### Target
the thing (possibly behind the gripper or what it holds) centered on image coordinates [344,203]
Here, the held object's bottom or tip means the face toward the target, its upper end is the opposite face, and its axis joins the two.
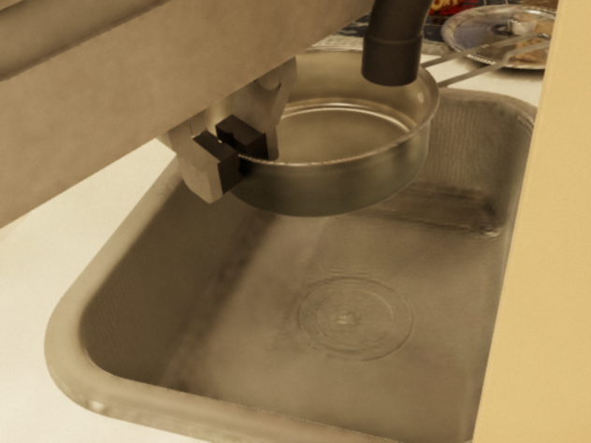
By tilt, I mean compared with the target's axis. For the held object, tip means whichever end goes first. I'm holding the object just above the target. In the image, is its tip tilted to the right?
Yes
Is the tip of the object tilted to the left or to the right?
The tip is tilted to the right.
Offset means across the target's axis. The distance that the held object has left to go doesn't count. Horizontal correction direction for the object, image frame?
right
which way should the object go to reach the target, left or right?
right
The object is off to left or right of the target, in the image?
Left
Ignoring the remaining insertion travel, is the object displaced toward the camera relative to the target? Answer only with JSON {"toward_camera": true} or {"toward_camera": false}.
{"toward_camera": false}
